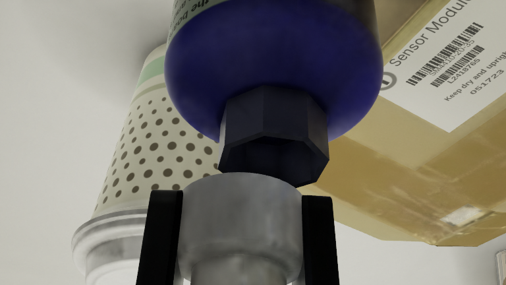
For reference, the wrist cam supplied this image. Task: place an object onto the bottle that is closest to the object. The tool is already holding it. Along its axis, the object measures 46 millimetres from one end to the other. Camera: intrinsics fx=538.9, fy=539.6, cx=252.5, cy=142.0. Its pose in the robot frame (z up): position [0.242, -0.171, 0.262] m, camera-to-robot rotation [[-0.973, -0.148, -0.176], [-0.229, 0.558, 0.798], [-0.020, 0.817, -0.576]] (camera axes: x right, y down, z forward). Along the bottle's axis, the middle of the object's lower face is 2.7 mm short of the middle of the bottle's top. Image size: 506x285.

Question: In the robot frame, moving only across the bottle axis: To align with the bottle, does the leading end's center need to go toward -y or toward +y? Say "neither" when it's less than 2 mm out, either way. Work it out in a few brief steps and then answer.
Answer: Move to the right ≈ 6.6 mm, along [-0.97, -0.22, 0.00]
Move away from the viewer ≈ -12.8 mm, along [-0.22, 0.97, 0.00]
y: 6.6 × -0.22 + -12.8 × 0.97 = -13.9 mm
Final answer: -y

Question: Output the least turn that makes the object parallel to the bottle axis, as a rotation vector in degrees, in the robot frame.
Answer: [0, 0, 0]

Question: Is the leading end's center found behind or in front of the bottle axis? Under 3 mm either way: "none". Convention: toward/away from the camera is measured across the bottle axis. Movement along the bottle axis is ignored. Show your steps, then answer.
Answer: Leading end at [241, 205], bottle at [272, 164]
Gap along the axis ≈ 2.7 mm
Pushed straight on, it lands at [241, 194]
Its miss has a component of 30.5 px away from the viewer
Scale that way ≈ 2.38 px/mm
Offset = 30.5 / 2.38 = 12.8 mm
Final answer: behind

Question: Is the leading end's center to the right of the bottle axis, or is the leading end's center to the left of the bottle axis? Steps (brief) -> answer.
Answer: Leading end at [241, 205], bottle at [272, 164]
Gap along the axis ≈ 2.7 mm
Pushed straight on, it lands at [241, 194]
Its miss has a component of 30.2 px to the left
Scale that way ≈ 4.58 px/mm
Offset = 30.2 / 4.58 = 6.6 mm
Final answer: left

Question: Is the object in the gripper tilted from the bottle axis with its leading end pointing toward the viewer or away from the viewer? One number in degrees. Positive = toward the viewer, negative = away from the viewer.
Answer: 0

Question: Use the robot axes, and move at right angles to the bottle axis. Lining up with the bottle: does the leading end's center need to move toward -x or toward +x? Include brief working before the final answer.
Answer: Move to the right ≈ 6.6 mm, along [-0.97, -0.22, 0.00]
Move away from the viewer ≈ -12.8 mm, along [-0.22, 0.97, 0.00]
x: 6.6 × -0.97 + -12.8 × -0.22 = -3.6 mm
Final answer: -x

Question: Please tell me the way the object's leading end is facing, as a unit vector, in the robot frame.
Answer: [0.00, 0.00, -1.00]

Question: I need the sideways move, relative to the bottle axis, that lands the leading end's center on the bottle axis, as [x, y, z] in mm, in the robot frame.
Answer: [-3.5, -14.0, 0.0]

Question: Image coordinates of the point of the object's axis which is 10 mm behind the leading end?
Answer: [240, 246]

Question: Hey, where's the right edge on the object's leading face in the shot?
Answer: [306, 206]

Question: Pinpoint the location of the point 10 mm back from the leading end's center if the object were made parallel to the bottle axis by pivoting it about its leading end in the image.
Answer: [240, 246]
